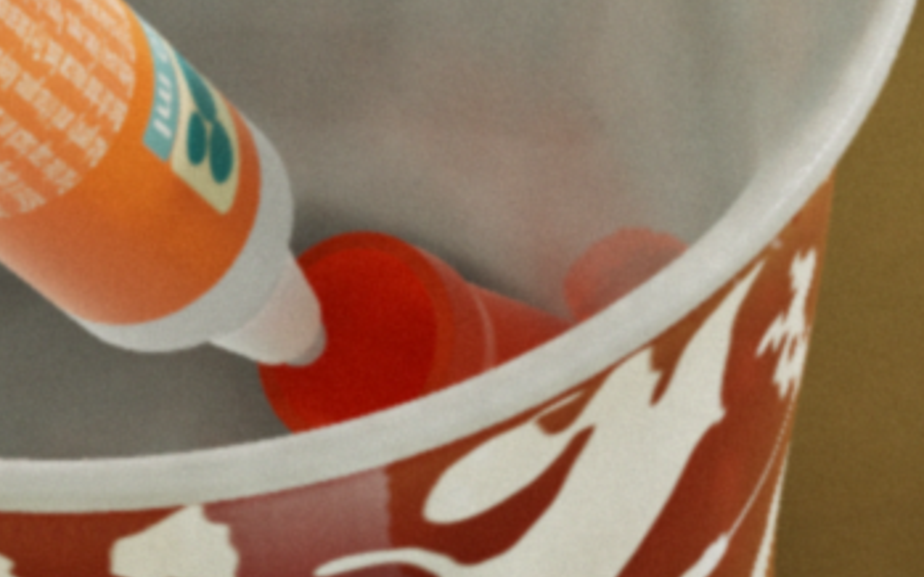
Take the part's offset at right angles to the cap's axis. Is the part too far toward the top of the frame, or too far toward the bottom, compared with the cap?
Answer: Too far toward the bottom

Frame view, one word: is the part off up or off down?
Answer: down

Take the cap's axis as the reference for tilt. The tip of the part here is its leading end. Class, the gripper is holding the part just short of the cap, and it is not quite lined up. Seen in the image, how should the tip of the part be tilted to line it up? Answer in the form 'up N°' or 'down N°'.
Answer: up 11°

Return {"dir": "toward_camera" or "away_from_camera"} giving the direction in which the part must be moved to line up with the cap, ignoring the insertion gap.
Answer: {"dir": "toward_camera"}

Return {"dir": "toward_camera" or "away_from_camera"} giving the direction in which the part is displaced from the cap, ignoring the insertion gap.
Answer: {"dir": "away_from_camera"}

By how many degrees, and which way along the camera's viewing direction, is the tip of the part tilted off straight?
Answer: 6° away from the camera

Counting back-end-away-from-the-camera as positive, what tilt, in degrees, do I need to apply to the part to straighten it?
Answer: 6 degrees
